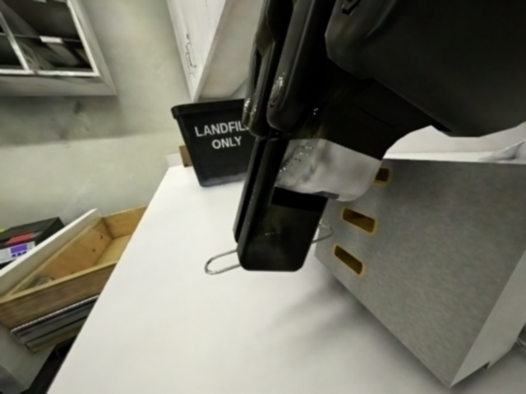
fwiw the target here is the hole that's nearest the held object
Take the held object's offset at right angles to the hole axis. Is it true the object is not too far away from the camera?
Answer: No
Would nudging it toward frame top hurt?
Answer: No
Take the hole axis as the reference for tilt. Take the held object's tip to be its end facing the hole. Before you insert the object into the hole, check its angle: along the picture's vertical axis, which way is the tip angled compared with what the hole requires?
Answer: Up
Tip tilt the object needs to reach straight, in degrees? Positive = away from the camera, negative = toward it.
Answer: +8°
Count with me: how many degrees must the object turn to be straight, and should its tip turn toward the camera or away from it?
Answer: 8 degrees, away from the camera.
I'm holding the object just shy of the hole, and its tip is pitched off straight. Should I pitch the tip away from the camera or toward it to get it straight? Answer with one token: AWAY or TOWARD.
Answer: AWAY
